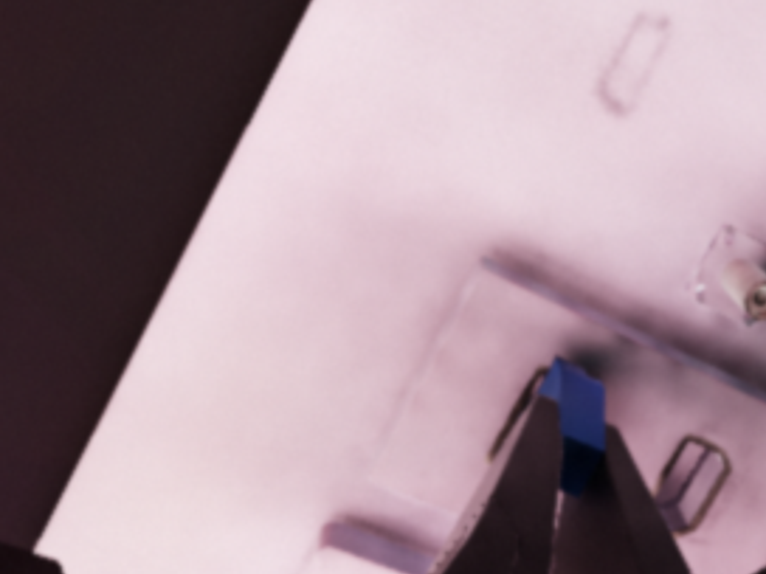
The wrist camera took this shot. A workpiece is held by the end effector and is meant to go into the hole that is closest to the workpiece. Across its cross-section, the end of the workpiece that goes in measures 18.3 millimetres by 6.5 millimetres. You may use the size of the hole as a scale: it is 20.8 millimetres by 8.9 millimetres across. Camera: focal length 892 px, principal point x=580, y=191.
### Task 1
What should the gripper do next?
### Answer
Move the workpiece 3.6 mm left and 4.4 mm away from the camera. Then guide it straight in.
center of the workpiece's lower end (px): x=549, y=400
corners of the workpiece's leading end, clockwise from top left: x=555, y=355, x=584, y=367, x=542, y=445, x=514, y=433
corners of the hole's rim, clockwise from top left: x=542, y=371, x=580, y=388, x=531, y=473, x=493, y=457
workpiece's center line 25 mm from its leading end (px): x=568, y=462
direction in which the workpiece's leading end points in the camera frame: [-0.17, -0.20, 0.96]
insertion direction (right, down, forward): [-0.17, -0.22, 0.96]
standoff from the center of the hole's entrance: 0.8 mm
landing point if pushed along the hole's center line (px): x=548, y=398
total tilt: 1°
